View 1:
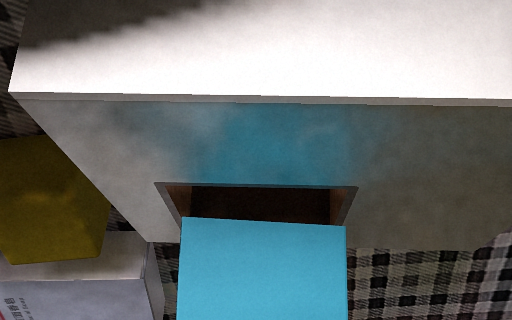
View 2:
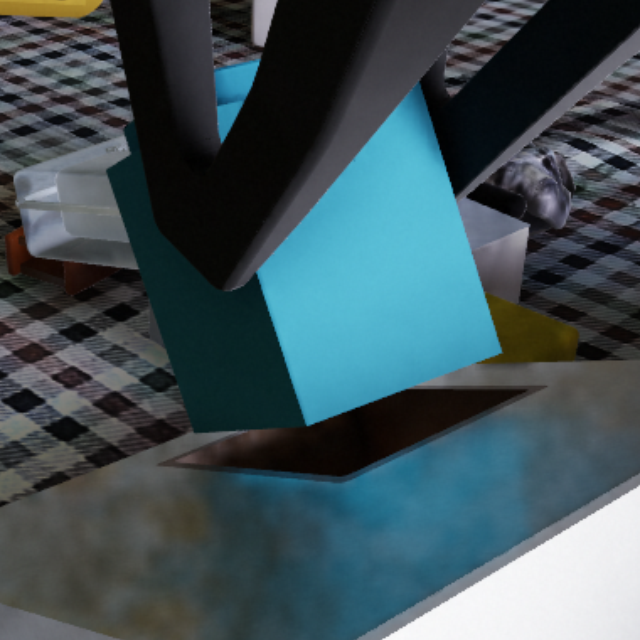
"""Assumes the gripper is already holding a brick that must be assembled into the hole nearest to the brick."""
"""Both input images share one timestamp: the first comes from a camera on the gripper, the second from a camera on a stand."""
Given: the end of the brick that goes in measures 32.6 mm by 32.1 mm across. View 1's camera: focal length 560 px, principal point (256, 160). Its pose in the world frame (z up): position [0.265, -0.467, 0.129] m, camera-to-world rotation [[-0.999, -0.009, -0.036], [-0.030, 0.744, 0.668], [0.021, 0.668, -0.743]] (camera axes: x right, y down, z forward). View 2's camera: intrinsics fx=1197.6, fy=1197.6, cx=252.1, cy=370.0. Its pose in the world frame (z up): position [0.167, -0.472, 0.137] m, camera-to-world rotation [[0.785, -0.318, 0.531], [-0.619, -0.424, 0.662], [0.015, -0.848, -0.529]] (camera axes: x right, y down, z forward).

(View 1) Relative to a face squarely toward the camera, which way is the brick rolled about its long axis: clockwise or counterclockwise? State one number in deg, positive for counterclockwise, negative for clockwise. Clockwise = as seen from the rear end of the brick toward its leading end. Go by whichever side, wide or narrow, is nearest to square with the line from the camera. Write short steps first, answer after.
Across its leading end, its midline runs from (180, 228) to (327, 235)
Square to the camera, that would run from (181, 229) to (329, 234)
So it's rolled about 6° clockwise
=> -6
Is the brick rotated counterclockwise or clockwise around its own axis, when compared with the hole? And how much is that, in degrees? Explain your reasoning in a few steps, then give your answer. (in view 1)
Across its leading end, its midline runs from (180, 228) to (327, 235)
Matched to the hole, that would run from (182, 230) to (329, 234)
So it's rolled about 8° clockwise
=> 8 degrees clockwise
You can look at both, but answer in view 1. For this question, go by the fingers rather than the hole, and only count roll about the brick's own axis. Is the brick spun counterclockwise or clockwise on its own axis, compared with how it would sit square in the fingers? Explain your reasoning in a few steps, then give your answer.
Across its leading end, its midline runs from (180, 228) to (327, 235)
Square in the fingers, that would run from (181, 229) to (329, 234)
So it's rolled about 7° clockwise
=> clockwise
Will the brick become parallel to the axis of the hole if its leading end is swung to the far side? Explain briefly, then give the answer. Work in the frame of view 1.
Leading end at (255, 232)
10 mm back along its center line: (253, 278)
If it were straight, that would be at (253, 278)
The difference has a component of 0.9 px to the far side
At about 0.84 px/mm, that's 0.9 / 0.84 = 1.1 mm
Its rear end leans asin(1.1 / 10) = 6° that way, so its leading end points to the near side
=> yes
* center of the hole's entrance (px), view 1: (257, 213)
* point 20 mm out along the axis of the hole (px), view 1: (253, 306)
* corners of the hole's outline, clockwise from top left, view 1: (161, 184), (347, 189), (331, 235), (189, 231)
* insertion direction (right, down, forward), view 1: [0.04, -0.93, 0.37]
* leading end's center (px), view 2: (342, 395)
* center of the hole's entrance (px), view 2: (348, 426)
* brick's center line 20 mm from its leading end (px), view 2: (299, 253)
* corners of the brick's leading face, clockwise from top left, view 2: (189, 437), (369, 370), (507, 351), (306, 429)
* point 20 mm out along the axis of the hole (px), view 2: (316, 282)
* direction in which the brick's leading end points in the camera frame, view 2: [0.29, 0.95, 0.07]
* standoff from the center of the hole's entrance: 4.2 mm
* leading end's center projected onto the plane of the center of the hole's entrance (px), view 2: (349, 425)
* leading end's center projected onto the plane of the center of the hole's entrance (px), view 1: (256, 213)
